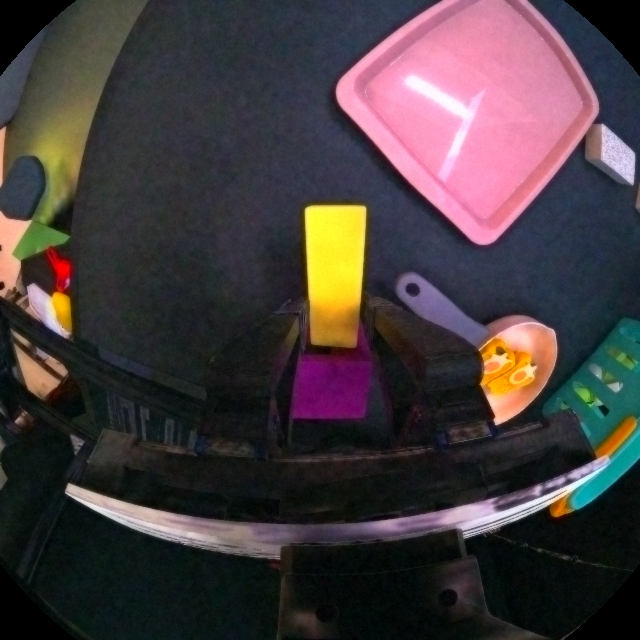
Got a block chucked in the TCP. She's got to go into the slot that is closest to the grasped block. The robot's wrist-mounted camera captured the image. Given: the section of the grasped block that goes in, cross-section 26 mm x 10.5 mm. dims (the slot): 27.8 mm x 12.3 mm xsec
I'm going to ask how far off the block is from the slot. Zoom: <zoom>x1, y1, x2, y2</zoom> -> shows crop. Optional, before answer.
<zoom>210, 150, 460, 400</zoom>
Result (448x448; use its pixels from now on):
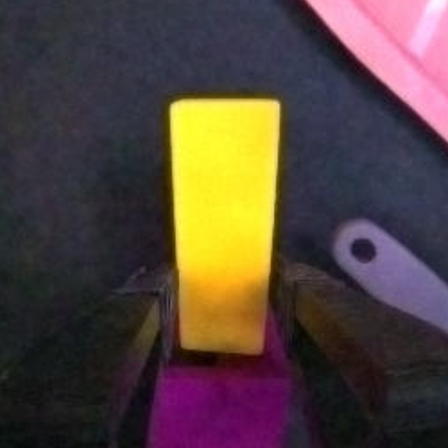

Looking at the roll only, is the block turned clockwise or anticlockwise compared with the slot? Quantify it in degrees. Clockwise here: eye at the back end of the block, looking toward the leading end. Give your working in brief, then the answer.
Across its leading end, its midline runs from (183, 340) to (263, 346)
Matched to the slot, that would run from (182, 344) to (262, 342)
So it's rolled about 9° clockwise
Final answer: Clockwise, 9°

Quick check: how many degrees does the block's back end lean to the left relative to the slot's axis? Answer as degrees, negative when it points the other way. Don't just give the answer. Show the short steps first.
Leading end at (223, 343)
50 mm back along its center line: (224, 196)
If it were straight, that would be at (228, 188)
The difference has a component of 5.0 px to the left
At about 3.67 px/mm, that's 5.0 / 3.67 = 1.4 mm
Its back end leans asin(1.4 / 50) = 2° that way, so its leading end points to the right
Final answer: +2

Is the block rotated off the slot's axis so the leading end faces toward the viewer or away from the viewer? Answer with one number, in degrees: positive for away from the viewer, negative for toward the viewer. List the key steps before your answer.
If it were straight, the block would be seen about 59° from end-on
It's seen about 51° from end-on
Its back end leans 59 - 51 = 8° toward the viewer, so its leading end points away from the viewer
Final answer: +8

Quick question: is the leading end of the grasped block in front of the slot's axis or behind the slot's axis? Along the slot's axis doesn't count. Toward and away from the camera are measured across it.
Behind

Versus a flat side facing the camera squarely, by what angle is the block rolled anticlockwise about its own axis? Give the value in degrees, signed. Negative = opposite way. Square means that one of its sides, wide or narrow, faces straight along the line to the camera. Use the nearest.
-6

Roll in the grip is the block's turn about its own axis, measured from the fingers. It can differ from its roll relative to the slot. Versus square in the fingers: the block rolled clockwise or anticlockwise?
Clockwise
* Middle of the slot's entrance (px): (174, 355)
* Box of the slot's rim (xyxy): [128, 344, 219, 366]
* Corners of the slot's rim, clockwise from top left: (132, 344), (218, 345), (219, 366), (128, 365)
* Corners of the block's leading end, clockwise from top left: (186, 330), (263, 337), (262, 357), (180, 350)
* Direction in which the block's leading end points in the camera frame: [0.02, 0.82, 0.57]
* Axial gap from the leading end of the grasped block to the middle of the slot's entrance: 1.7 mm
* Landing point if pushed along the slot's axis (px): (222, 348)
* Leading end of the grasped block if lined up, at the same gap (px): (174, 350)
